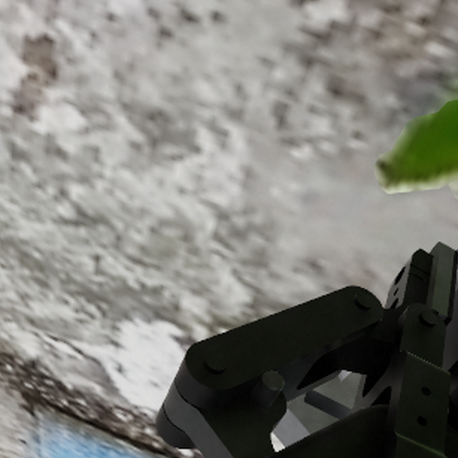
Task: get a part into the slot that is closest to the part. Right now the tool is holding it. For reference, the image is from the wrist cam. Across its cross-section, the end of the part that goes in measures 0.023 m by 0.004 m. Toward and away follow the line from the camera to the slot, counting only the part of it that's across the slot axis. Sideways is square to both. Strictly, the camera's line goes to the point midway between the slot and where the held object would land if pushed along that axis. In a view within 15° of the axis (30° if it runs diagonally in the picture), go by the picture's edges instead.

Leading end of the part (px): [354, 386]
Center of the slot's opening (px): [334, 408]
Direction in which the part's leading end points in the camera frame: [-0.45, 0.64, 0.63]
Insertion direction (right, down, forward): [-0.50, 0.67, 0.55]
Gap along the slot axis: 15 mm
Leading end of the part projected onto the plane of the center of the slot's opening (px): [336, 405]
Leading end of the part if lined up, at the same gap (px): [351, 389]

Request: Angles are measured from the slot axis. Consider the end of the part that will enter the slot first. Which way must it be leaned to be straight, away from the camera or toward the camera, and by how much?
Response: Toward the camera, 5°

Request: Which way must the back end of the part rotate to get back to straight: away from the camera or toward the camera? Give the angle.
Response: Away from the camera, 5°

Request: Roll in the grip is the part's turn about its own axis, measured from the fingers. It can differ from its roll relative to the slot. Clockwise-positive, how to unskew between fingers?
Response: -10°

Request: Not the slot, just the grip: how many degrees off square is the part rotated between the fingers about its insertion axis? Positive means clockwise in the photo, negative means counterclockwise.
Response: 10°

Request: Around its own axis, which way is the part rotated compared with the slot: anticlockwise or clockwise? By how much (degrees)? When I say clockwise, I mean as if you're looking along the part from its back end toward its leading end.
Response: Clockwise, 11 degrees

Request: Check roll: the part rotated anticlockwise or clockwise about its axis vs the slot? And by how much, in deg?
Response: Clockwise, 11 degrees

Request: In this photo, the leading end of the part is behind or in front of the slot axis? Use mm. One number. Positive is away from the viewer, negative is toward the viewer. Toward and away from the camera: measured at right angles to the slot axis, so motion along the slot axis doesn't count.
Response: +2

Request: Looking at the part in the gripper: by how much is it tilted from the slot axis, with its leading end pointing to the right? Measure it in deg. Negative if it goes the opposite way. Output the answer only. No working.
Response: 0
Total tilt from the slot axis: 5 degrees
